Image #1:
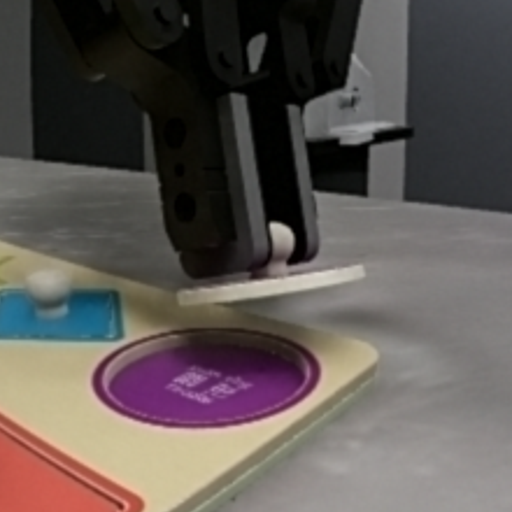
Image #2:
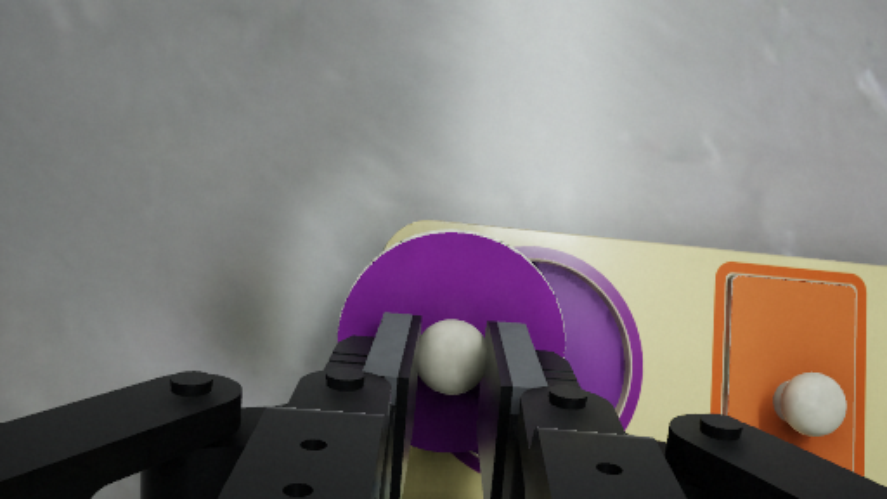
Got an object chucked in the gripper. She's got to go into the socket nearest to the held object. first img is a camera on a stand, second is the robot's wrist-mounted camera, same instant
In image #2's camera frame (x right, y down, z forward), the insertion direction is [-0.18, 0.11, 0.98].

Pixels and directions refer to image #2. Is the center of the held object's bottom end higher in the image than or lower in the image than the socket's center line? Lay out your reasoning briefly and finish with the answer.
Leading end at (450, 340), socket at (531, 363)
Gap along the axis ≈ 13.0 mm
Pushed straight in, it lands at (439, 340)
Its miss has a component of 23.7 px toward the top of the picture
Scale that way ≈ 4.9 px/mm
Offset = 23.7 / 4.9 = 4.8 mm
So: Higher
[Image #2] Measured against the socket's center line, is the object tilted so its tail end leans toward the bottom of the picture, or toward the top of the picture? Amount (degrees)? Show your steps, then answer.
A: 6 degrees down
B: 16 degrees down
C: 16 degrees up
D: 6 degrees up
Leading end at (450, 340)
10 mm back along its center line: (451, 355)
If it were straight, that would be at (461, 340)
The difference has a component of 15.2 px toward the bottom of the picture
At about 5.69 px/mm, that's 15.2 / 5.69 = 2.7 mm
Its tail end leans asin(2.7 / 10) = 16° that way, so its leading end points toward the top of the picture
So: B
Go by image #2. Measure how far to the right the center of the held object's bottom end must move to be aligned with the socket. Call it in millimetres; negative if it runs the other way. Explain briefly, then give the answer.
Leading end at (450, 340), socket at (531, 363)
Gap along the axis ≈ 13.0 mm
Pushed straight in, it lands at (439, 340)
Its miss has a component of 92.4 px to the left
Scale that way ≈ 4.75 px/mm
Offset = 92.4 / 4.75 = 19.5 mm
So: +19.5
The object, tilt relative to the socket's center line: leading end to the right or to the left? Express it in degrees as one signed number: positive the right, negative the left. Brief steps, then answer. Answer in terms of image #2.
Leading end at (450, 340)
10 mm back along its center line: (451, 355)
If it were straight, that would be at (461, 340)
The difference has a component of 9.3 px to the left
At about 5.54 px/mm, that's 9.3 / 5.54 = 1.7 mm
Its tail end leans asin(1.7 / 10) = 10° that way, so its leading end points to the right
So: +10
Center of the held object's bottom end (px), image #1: (272, 291)
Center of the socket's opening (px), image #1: (205, 370)
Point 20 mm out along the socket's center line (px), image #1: (200, 281)
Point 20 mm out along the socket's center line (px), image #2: (562, 366)
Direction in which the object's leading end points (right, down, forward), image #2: [0.00, -0.16, 0.99]
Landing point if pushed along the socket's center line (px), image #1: (273, 344)
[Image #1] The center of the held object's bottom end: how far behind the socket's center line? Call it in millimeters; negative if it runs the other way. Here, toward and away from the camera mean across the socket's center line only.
+12.9
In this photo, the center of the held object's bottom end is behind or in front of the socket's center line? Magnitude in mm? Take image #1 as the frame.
Behind, 12.9 mm
